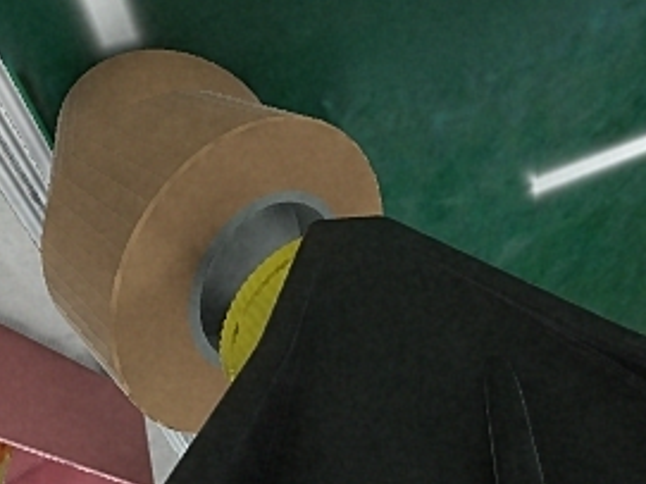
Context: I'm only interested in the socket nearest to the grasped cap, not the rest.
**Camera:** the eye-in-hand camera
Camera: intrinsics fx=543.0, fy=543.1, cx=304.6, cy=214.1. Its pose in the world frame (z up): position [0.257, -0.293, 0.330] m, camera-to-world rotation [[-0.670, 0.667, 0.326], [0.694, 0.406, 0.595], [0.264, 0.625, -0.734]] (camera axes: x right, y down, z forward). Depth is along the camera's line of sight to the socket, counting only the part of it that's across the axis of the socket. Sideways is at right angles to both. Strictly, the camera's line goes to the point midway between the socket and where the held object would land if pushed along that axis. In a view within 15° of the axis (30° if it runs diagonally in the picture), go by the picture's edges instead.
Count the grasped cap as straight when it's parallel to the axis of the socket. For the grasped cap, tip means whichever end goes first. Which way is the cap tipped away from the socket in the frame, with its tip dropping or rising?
rising

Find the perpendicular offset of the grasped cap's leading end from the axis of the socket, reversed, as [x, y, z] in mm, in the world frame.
[-0.4, 8.0, -1.8]

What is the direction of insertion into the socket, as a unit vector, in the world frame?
[0.47, -0.17, -0.87]

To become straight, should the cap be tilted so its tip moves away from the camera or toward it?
It should be tilted so its tip moves toward the camera.

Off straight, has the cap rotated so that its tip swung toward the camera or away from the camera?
Away from the camera

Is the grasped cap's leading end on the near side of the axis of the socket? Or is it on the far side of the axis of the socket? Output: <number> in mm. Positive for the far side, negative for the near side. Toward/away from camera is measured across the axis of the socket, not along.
-8.0

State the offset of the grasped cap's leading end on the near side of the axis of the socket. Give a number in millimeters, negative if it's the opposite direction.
8.0

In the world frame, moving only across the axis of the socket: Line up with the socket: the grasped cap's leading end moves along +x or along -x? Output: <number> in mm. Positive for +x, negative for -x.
-0.4
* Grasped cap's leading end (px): (306, 318)
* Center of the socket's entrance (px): (274, 283)
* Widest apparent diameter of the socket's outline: 174 px
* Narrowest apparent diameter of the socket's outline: 117 px
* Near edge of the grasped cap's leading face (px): (244, 280)
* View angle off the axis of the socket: 47°
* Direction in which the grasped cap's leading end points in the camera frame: [-0.56, -0.37, 0.74]
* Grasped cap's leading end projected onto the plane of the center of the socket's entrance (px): (243, 278)
